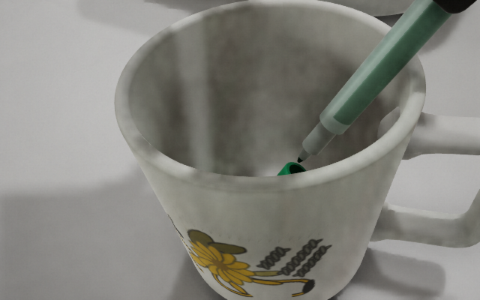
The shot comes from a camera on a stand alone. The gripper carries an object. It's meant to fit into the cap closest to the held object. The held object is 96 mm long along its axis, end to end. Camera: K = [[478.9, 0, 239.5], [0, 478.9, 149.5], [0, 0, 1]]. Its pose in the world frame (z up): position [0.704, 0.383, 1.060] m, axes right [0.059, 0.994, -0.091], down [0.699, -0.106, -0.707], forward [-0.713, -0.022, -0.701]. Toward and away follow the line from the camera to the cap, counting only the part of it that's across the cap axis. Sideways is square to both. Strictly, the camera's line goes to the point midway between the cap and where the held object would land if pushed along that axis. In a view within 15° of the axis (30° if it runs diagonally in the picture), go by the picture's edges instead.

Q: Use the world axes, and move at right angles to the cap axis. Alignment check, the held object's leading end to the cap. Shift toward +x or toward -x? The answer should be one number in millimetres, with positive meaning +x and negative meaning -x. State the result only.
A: 3.0

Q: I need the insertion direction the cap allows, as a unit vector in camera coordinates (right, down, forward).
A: [-0.46, 0.63, 0.62]

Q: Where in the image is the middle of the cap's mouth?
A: (297, 172)

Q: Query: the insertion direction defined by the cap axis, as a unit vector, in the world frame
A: [-0.03, -0.54, -0.84]

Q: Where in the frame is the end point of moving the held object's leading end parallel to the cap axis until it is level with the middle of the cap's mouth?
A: (295, 165)

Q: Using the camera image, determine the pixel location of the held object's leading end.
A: (298, 162)

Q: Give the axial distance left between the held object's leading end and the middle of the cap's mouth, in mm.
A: 2.1

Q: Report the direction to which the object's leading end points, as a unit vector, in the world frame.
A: [-0.05, -0.53, -0.85]

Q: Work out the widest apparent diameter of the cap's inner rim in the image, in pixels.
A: 20

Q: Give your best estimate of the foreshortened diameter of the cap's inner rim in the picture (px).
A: 12

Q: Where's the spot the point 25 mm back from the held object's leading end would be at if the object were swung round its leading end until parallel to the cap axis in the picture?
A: (338, 115)

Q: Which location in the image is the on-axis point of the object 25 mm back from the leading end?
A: (338, 116)

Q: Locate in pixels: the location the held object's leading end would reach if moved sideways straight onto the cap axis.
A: (300, 168)

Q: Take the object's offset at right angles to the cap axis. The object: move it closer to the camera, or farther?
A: Closer

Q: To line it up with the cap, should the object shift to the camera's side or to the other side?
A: the camera's side
